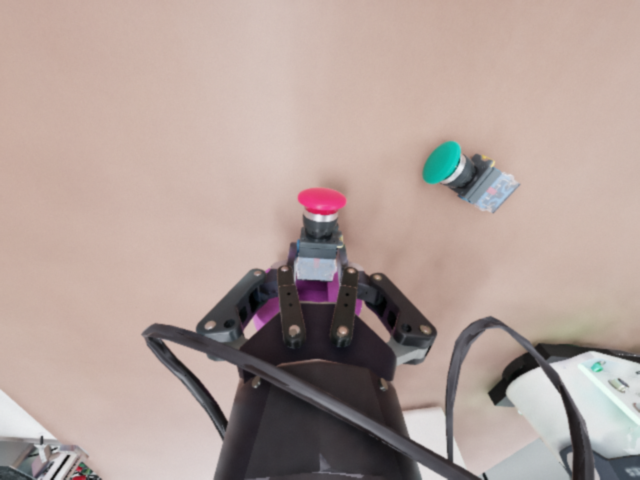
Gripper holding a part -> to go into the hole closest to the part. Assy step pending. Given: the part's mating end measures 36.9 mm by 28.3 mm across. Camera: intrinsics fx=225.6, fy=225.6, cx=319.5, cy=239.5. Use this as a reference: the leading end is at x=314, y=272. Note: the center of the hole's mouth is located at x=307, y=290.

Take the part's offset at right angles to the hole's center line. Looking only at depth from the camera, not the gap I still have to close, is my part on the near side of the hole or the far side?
It's on the far side.

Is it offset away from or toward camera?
Away

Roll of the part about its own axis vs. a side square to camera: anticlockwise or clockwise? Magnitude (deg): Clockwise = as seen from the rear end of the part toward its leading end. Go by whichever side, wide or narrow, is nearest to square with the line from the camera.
Anticlockwise, 4°
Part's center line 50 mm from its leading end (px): x=319, y=226
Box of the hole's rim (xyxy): [285, 278, 328, 304]
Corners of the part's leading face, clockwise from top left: x=298, y=262, x=330, y=264, x=332, y=283, x=296, y=281
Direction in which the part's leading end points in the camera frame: [-0.09, 0.86, 0.51]
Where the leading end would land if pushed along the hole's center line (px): x=313, y=284
